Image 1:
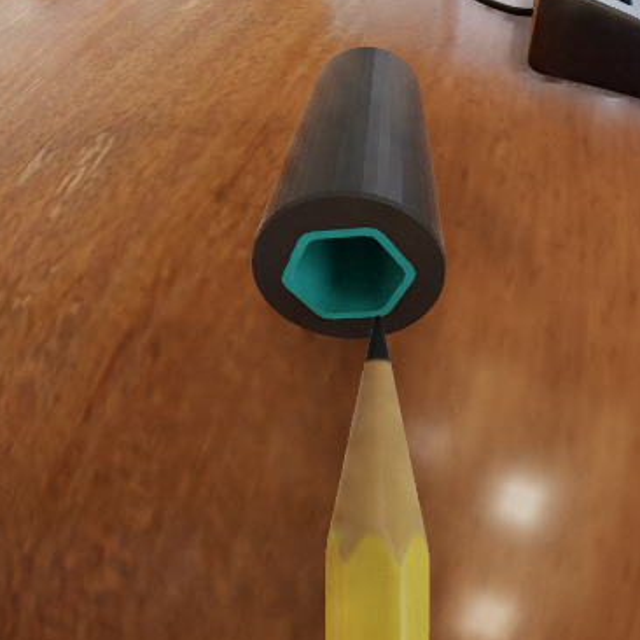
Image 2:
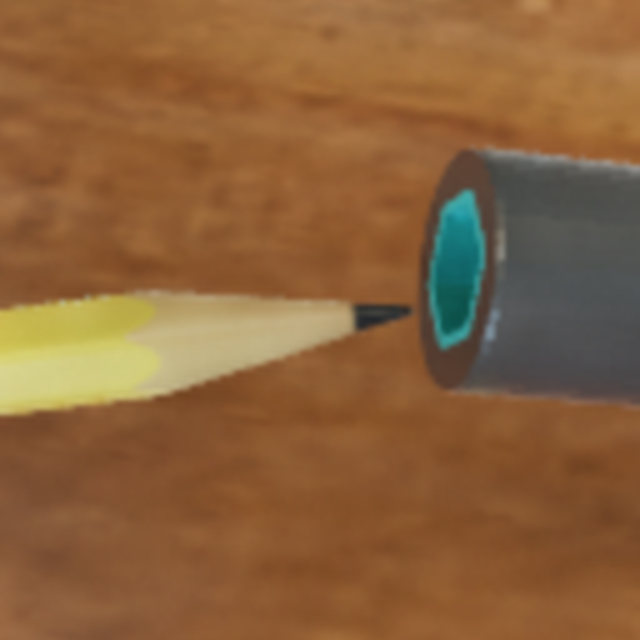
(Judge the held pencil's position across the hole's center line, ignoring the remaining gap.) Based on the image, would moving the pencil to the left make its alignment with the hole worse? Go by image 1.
No

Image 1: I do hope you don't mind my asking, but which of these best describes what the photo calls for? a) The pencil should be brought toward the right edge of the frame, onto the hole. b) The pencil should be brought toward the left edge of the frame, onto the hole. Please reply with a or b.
b

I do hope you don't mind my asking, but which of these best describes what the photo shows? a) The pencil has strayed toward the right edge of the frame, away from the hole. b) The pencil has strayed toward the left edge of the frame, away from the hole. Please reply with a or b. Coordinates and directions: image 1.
a

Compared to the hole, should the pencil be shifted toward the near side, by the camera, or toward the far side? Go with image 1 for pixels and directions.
Toward the near side, 1.4 mm.

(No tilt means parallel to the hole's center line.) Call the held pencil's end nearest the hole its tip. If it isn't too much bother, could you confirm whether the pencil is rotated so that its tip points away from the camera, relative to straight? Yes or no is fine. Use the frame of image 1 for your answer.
No

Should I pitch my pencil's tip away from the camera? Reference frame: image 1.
Yes.

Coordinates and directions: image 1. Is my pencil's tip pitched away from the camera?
No.

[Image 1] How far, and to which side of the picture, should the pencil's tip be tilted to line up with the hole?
2° to the right

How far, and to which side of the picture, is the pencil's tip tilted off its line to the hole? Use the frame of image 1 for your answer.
2° to the left

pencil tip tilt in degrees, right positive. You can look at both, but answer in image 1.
-2
